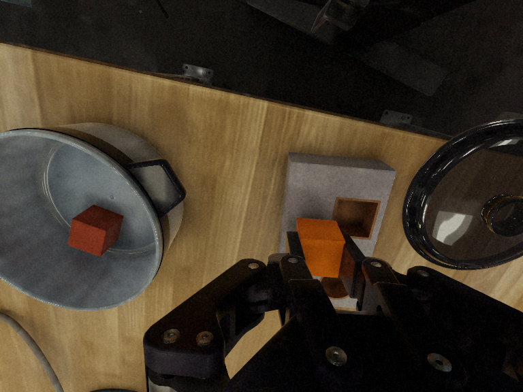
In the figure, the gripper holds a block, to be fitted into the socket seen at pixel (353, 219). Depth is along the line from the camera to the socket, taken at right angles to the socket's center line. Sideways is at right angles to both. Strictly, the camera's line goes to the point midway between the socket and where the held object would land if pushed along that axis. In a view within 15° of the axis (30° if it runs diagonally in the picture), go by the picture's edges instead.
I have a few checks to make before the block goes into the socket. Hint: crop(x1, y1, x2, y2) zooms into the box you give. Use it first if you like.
crop(200, 130, 400, 330)
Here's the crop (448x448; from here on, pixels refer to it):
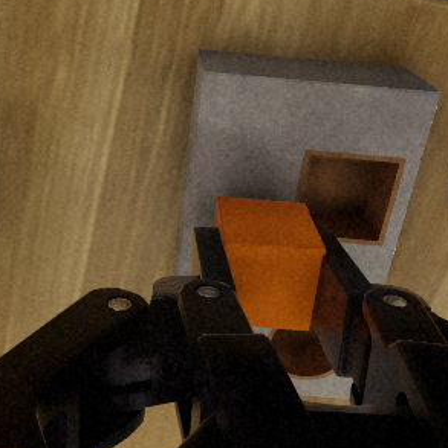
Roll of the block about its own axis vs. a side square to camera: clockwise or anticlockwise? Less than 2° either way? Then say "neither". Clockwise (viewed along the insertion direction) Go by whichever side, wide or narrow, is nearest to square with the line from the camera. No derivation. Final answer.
Clockwise
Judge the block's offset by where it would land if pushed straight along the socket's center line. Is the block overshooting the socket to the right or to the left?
left
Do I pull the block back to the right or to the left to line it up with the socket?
right
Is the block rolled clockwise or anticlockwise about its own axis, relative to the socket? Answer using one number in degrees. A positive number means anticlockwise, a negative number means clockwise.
1
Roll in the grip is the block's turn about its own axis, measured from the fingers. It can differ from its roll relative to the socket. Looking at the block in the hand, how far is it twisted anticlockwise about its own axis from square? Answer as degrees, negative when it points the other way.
-2
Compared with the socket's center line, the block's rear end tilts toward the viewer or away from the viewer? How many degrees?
0°
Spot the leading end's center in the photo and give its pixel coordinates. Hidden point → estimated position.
(255, 237)
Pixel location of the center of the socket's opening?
(344, 199)
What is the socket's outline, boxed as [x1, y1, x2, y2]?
[293, 155, 399, 241]
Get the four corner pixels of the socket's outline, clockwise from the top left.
(309, 155), (399, 163), (378, 241), (293, 233)
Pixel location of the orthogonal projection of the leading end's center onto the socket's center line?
(354, 214)
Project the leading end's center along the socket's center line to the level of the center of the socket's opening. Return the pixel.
(250, 221)
